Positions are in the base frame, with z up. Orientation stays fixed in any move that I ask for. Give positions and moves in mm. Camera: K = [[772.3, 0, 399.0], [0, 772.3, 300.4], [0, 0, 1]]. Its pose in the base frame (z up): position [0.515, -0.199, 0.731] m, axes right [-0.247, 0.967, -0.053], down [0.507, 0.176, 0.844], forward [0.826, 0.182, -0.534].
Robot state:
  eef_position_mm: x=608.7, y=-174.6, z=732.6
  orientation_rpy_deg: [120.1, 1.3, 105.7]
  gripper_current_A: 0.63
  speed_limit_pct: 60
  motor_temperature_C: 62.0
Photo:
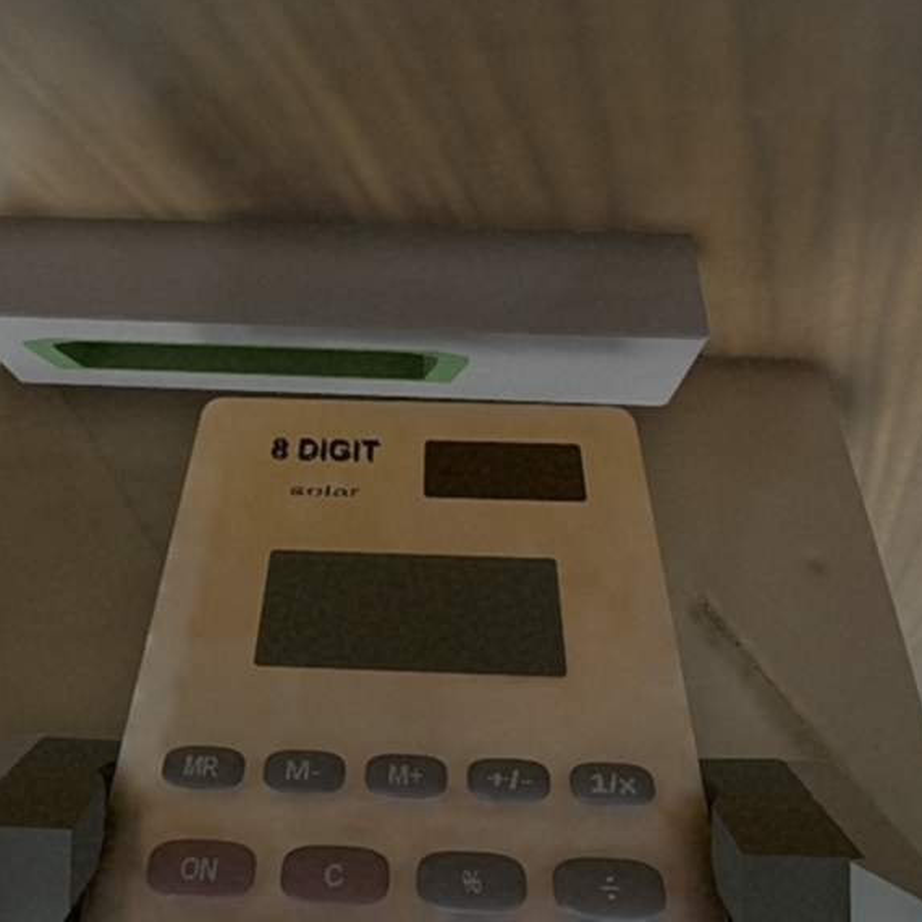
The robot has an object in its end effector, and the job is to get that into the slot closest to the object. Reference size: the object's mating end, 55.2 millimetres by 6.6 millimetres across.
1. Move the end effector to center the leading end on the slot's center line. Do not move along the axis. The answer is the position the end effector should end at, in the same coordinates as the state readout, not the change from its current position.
x=624.7, y=-197.2, z=732.6
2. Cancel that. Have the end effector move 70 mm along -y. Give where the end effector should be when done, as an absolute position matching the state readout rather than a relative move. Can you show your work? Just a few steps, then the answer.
Now at x=608.7, y=-174.6, z=732.6
Move by x=0.0, y=-70.0, z=0.0
x: 608.7 + 0.0 = 608.7
y: -174.6 - 70.0 = -244.6
z: 732.6 + 0.0 = 732.6
Answer: x=608.7, y=-244.6, z=732.6
